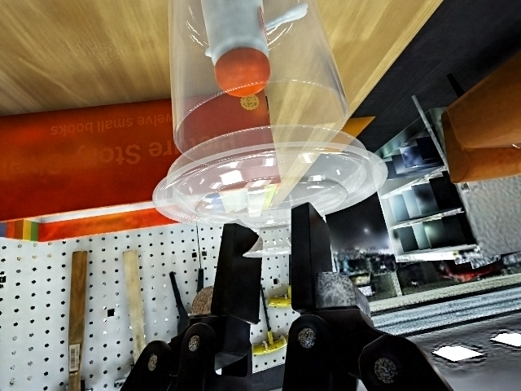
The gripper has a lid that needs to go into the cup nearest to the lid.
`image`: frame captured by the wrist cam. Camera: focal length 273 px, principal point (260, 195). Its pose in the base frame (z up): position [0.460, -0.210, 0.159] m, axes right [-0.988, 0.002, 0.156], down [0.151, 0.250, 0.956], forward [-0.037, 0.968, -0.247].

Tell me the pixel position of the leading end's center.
(267, 177)
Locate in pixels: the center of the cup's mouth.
(262, 136)
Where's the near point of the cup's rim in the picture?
(253, 84)
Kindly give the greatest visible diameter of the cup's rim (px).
169 px
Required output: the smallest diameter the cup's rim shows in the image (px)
80 px
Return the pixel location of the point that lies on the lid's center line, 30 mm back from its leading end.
(276, 246)
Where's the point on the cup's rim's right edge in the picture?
(344, 121)
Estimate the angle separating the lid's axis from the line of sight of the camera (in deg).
68°
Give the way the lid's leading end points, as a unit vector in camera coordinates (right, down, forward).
[-0.11, -0.94, 0.32]
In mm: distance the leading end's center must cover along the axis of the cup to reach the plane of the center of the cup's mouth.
28.3 mm
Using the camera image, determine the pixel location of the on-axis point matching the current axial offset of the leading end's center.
(271, 187)
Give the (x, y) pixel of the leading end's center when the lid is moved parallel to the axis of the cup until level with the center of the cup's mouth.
(257, 120)
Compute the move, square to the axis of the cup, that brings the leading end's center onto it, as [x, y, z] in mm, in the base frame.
[-2.4, 17.2, 0.0]
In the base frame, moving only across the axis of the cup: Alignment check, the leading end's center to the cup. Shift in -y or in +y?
+y
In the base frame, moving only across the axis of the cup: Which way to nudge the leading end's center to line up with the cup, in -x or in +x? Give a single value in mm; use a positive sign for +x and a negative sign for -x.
-2.4
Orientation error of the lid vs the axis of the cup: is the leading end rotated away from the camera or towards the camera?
Away
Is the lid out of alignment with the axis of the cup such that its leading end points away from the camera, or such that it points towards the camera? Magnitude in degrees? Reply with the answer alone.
Away, 4°
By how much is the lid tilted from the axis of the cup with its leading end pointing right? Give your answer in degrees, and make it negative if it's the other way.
2
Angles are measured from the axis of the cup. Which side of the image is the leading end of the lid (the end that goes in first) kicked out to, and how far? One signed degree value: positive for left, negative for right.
-2°
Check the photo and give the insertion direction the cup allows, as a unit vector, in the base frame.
[0.00, 0.00, -1.00]
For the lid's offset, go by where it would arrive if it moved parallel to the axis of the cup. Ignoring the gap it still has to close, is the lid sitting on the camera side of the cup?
Yes
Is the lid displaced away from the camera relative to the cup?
No
